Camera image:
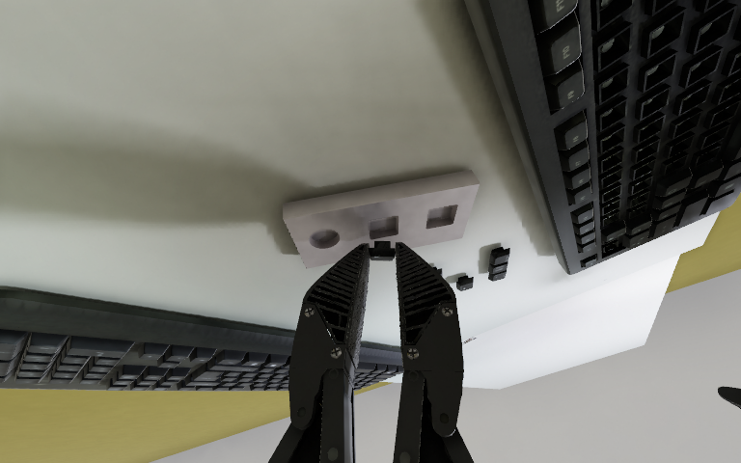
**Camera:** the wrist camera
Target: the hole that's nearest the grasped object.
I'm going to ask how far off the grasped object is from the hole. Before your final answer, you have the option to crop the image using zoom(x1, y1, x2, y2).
zoom(320, 210, 420, 310)
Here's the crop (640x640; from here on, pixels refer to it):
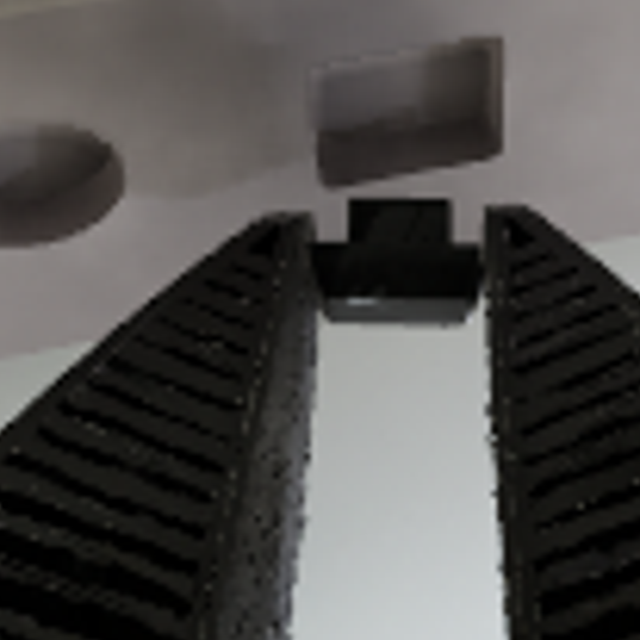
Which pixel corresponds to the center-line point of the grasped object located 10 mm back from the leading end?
(398, 310)
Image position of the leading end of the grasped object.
(399, 211)
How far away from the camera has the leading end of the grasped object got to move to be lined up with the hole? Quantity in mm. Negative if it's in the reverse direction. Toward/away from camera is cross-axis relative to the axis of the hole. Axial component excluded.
-2
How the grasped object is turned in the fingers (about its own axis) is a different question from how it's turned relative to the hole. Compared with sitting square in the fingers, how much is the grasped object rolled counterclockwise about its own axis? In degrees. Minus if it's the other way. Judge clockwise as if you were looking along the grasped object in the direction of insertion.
-6
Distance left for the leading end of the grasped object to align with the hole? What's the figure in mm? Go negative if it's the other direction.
-4
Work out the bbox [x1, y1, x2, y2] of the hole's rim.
[306, 32, 505, 192]
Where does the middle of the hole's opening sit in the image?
(409, 115)
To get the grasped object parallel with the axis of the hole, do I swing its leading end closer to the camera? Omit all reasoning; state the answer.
No
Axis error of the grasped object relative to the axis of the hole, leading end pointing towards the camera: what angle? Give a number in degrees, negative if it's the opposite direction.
20
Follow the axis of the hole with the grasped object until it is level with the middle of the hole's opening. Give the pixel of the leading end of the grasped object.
(377, 133)
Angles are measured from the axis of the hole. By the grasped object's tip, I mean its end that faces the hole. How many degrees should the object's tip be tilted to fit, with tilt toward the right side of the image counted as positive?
-16°
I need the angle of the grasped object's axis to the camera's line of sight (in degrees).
75
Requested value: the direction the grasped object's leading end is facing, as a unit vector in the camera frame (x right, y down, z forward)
[0.02, -0.95, 0.30]
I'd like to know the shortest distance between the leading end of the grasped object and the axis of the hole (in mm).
4
